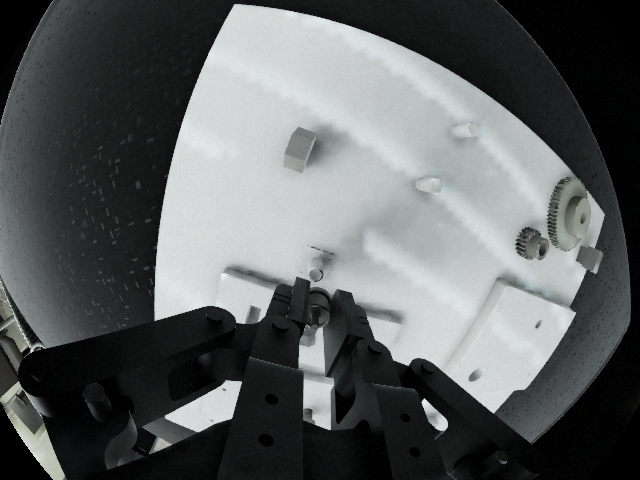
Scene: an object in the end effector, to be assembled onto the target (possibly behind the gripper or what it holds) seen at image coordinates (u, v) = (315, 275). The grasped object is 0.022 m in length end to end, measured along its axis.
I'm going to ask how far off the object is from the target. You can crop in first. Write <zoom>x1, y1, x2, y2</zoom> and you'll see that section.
<zoom>280, 240, 380, 340</zoom>
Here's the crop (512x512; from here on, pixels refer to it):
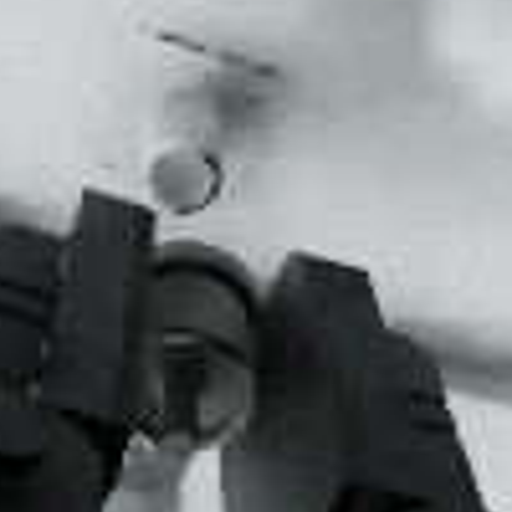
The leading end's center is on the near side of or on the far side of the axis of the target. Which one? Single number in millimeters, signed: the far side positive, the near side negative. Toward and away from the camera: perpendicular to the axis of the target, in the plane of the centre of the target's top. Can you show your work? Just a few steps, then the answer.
Leading end at [185, 304], target at [181, 179]
Gap along the axis ≈ 8.8 mm
Pushed straight on, it lands at [184, 262]
Its miss has a component of 83.2 px to the far side
Scale that way ≈ 8.87 px/mm
Offset = 83.2 / 8.87 = 9.4 mm
Answer: 9.4
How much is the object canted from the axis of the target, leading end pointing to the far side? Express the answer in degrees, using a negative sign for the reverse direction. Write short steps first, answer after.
Leading end at [185, 304]
20 mm back along its center line: [178, 430]
If it were straight, that would be at [187, 421]
The difference has a component of 9.2 px to the far side
At about 9.75 px/mm, that's 9.2 / 9.75 = 0.9 mm
Its rear end leans asin(0.9 / 20) = 3° that way, so its leading end points to the near side
Answer: -3
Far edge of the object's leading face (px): [186, 366]
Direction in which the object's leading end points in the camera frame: [0.01, -0.32, 0.95]
